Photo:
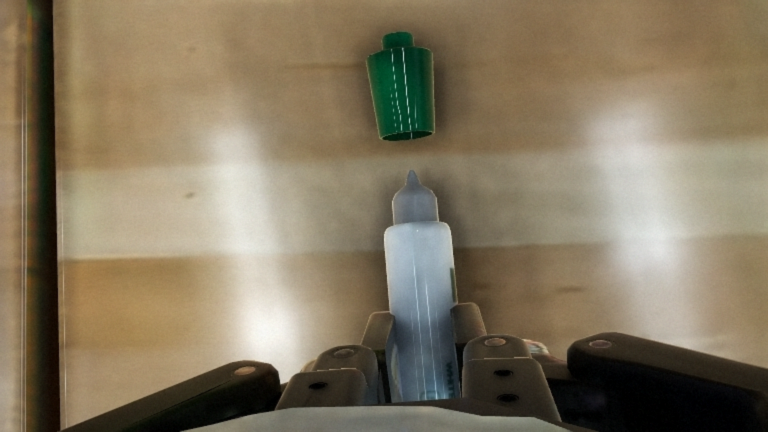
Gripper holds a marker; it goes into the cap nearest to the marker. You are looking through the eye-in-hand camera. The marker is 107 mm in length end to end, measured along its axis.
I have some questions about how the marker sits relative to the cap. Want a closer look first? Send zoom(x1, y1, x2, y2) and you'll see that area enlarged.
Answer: zoom(230, 50, 530, 350)
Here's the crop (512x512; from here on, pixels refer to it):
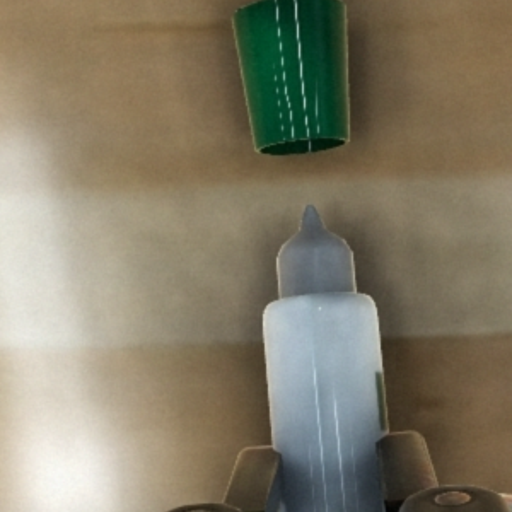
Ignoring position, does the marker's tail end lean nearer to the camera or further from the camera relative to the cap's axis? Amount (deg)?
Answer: 7° nearer
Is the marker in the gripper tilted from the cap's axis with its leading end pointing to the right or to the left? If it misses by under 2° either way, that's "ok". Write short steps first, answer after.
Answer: Leading end at [309, 205]
30 mm back along its center line: [326, 397]
If it were straight, that would be at [329, 397]
The difference has a component of 2.6 px to the left
At about 6.52 px/mm, that's 2.6 / 6.52 = 0.4 mm
Its tail end leans asin(0.4 / 30) = 1° that way, so its leading end points to the right
So: ok
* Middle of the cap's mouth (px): [302, 146]
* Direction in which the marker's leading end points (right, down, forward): [-0.08, -0.98, 0.16]
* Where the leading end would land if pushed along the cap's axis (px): [303, 144]
